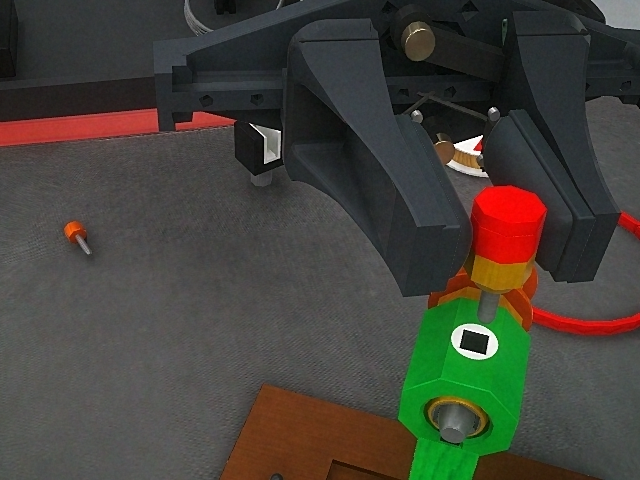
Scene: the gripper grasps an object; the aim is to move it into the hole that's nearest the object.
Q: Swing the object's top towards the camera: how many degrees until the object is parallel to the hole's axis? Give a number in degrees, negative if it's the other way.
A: 7
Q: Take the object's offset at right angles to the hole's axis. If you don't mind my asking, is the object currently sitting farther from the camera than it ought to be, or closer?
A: closer
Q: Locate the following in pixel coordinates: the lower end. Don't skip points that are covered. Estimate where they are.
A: (484, 320)
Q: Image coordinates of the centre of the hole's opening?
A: (474, 341)
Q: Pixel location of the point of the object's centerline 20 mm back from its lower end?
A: (498, 260)
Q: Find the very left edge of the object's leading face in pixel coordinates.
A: (476, 318)
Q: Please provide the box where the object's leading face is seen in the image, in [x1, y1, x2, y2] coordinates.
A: [476, 315, 493, 326]
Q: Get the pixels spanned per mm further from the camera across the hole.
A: 2.7
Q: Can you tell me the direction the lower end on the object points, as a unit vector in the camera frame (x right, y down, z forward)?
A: [-0.05, 0.82, 0.58]
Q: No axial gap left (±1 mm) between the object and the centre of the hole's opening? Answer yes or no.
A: No
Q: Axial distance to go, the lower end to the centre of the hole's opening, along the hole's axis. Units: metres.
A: 0.012 m
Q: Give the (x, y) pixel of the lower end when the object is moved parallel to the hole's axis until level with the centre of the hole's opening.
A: (476, 349)
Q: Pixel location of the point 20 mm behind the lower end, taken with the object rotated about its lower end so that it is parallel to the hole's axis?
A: (500, 266)
